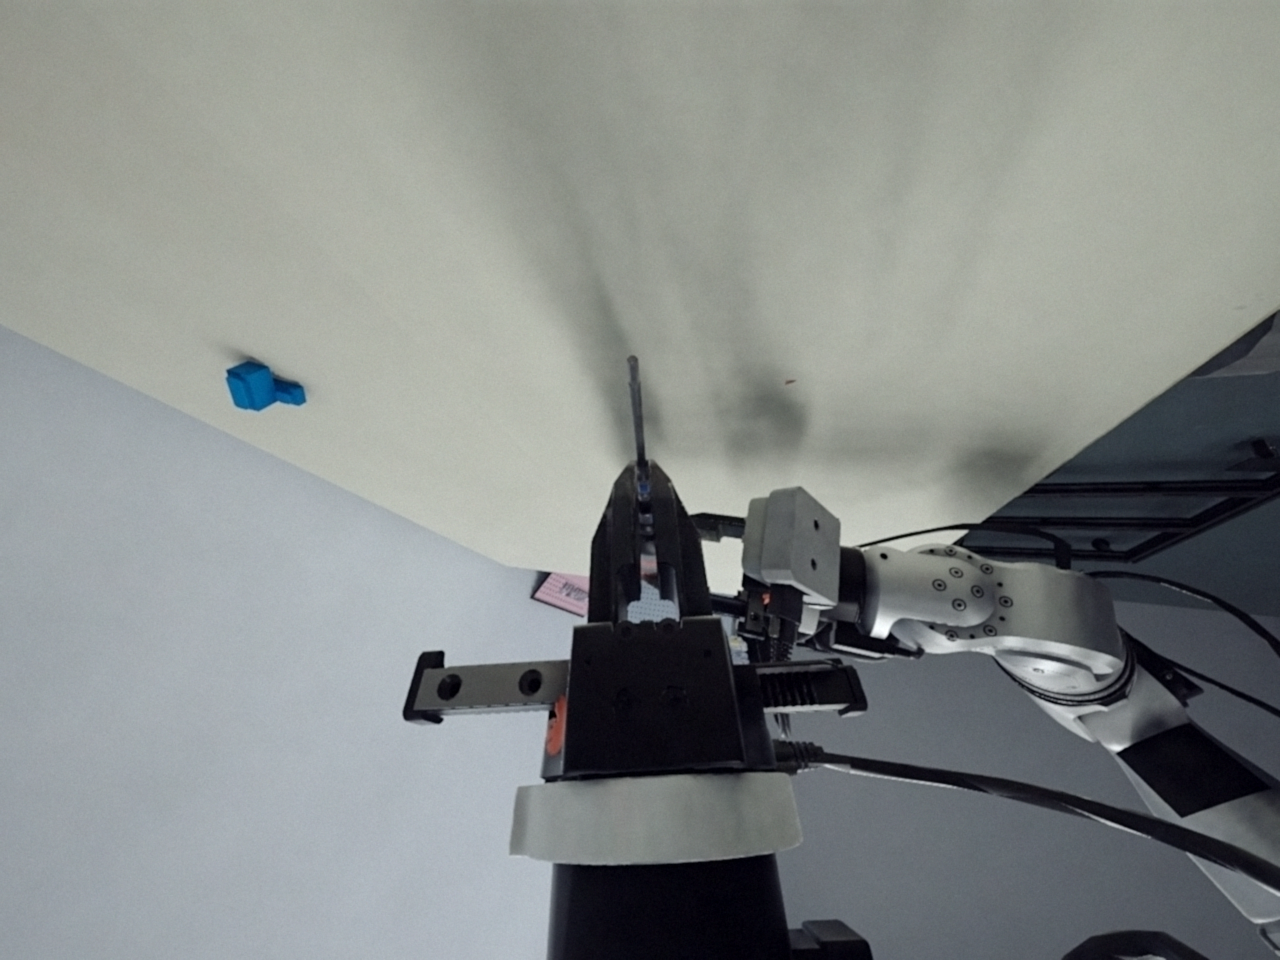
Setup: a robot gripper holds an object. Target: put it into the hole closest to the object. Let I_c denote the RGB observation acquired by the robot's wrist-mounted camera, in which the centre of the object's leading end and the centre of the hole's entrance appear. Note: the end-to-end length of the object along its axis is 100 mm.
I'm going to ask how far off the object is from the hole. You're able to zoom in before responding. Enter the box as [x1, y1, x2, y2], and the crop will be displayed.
[600, 450, 700, 550]
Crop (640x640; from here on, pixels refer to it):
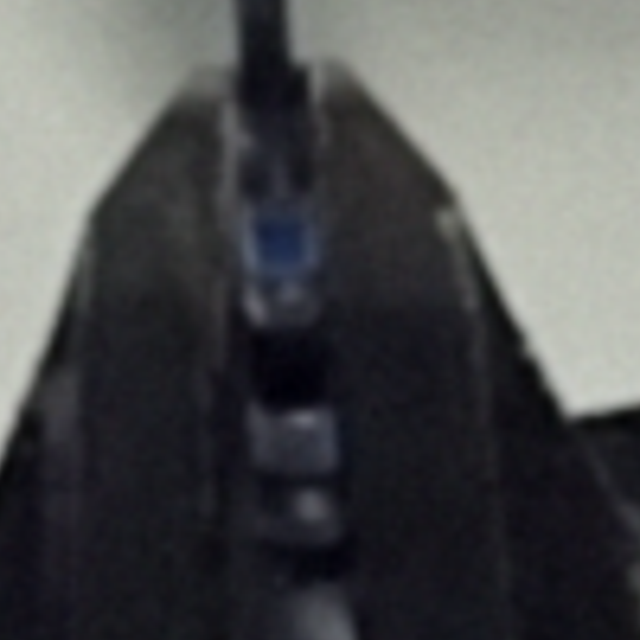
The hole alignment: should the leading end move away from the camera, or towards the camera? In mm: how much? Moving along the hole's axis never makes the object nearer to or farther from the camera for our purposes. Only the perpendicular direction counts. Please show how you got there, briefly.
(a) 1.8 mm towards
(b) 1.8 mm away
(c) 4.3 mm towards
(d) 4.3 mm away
Leading end at x=286, y=293, hole at x=292, y=357
Gap along the axis ≈ 2.7 mm
Pushed straight in, it lands at x=287, y=305
Its miss has a component of 51.6 px away from the camera
Scale that way ≈ 12.14 px/mm
Offset = 51.6 / 12.14 = 4.3 mm
Final answer: c
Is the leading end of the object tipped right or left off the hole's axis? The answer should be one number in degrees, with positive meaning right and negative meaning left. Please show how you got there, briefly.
Leading end at x=286, y=293
30 mm back along its center line: x=272, y=132
If it were straight, that would be at x=268, y=134
The difference has a component of 3.6 px right
At about 15.14 px/mm, that's 3.6 / 15.14 = 0.2 mm
Its back end leans asin(0.2 / 30) = 0° that way
Final answer: 0
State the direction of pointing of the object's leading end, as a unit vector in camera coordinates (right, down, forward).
[0.04, 0.39, 0.92]
